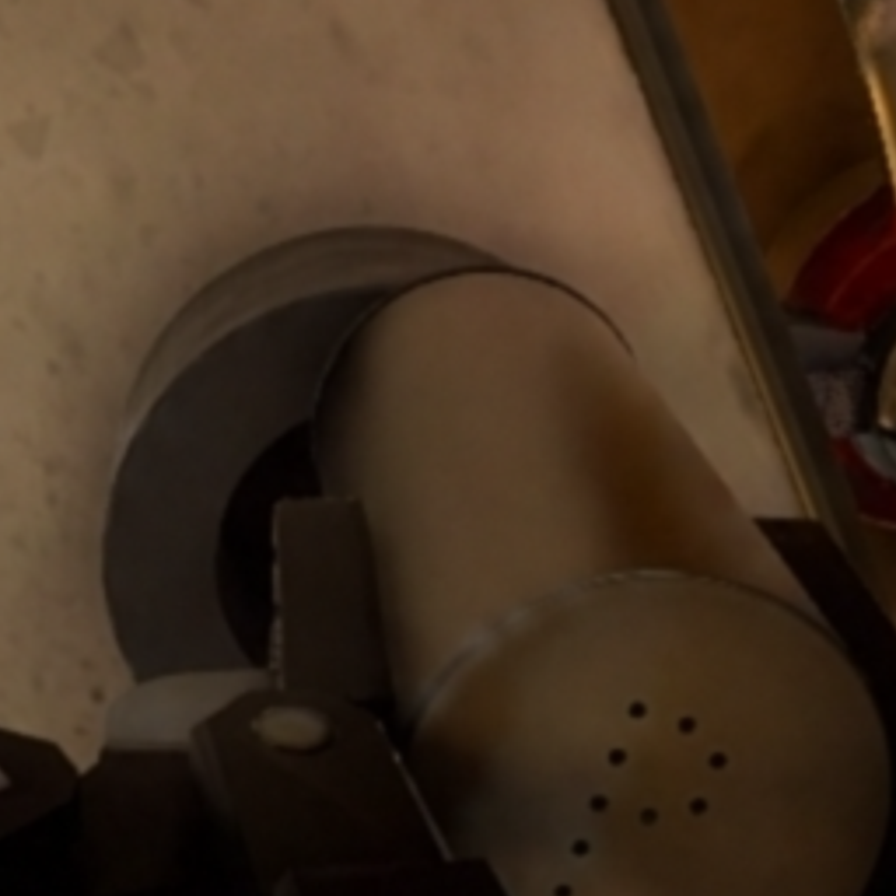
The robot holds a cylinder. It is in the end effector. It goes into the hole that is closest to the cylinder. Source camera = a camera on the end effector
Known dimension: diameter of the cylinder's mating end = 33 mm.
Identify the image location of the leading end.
(479, 433)
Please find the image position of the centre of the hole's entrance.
(386, 566)
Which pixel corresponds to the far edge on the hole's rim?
(431, 717)
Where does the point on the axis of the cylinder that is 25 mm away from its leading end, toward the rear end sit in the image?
(515, 517)
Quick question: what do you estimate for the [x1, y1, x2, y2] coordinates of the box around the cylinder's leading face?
[311, 264, 647, 591]
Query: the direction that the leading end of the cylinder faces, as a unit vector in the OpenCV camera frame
[-0.06, -0.39, 0.92]
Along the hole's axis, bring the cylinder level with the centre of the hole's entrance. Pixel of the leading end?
(477, 425)
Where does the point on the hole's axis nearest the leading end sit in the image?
(388, 574)
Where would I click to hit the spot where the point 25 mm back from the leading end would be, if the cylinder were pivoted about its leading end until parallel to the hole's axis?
(512, 518)
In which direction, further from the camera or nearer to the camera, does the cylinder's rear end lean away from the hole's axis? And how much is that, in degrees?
0.0 deg
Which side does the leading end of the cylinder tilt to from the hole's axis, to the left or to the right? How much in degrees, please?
0.6 deg left
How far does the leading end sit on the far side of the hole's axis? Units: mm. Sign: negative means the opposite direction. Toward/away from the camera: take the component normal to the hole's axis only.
-11.6
